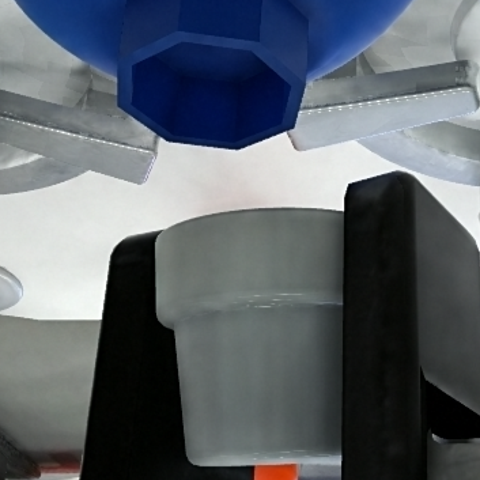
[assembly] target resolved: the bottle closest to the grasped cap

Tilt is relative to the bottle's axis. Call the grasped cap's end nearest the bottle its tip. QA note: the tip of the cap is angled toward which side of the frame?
Left
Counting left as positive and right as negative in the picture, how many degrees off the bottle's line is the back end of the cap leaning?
-5°
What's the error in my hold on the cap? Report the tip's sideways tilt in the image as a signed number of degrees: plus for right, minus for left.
-5°
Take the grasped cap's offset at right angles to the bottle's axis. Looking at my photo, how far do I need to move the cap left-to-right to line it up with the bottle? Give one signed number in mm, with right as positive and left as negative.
-8 mm
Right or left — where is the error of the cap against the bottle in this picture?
Right
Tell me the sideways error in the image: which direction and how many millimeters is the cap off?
Right, 8 mm
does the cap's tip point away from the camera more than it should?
no
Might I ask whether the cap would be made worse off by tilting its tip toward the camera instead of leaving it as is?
Yes
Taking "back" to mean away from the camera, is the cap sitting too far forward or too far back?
too far back
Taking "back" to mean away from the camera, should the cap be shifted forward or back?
forward
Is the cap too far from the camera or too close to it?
Too far from the camera, by 11 mm.
